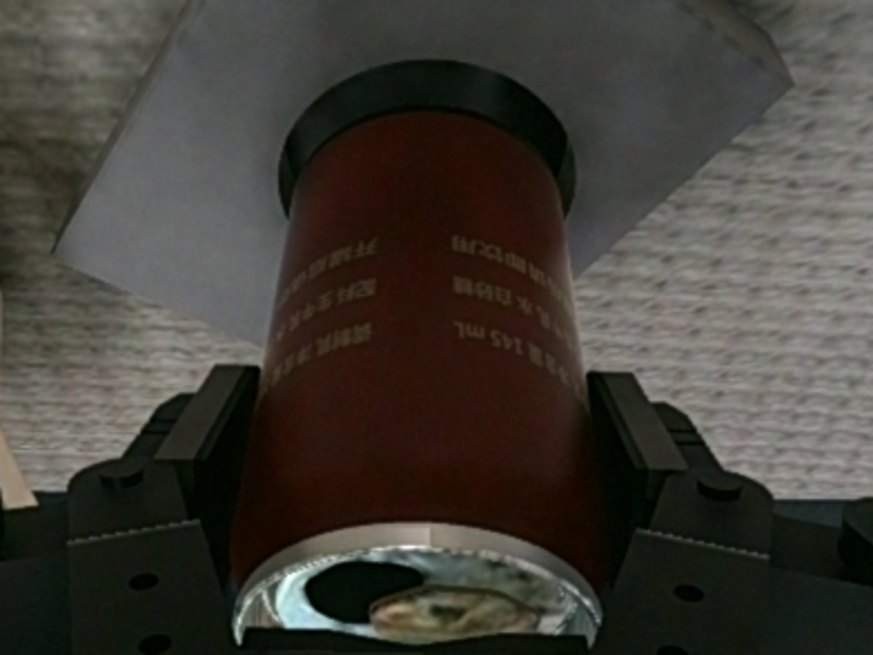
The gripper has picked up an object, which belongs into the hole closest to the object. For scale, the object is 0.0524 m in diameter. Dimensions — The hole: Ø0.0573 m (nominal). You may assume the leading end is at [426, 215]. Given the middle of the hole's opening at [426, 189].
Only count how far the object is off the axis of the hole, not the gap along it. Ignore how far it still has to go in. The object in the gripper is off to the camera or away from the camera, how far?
Away from the camera, 5.6 mm.

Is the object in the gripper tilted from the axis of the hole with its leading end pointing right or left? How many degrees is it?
Right, 1.5°

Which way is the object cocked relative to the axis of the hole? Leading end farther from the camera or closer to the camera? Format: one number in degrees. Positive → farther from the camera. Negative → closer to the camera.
1.0

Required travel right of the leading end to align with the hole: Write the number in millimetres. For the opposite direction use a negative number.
0.2
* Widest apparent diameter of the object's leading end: 268 px
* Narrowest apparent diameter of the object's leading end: 207 px
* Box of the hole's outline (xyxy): [277, 59, 575, 293]
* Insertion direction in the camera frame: [0.00, -0.70, 0.71]
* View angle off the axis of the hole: 39.0°
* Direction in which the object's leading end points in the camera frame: [0.02, -0.69, 0.72]
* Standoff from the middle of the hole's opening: 1.2 mm
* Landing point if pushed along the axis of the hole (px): [426, 211]
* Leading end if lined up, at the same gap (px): [426, 193]
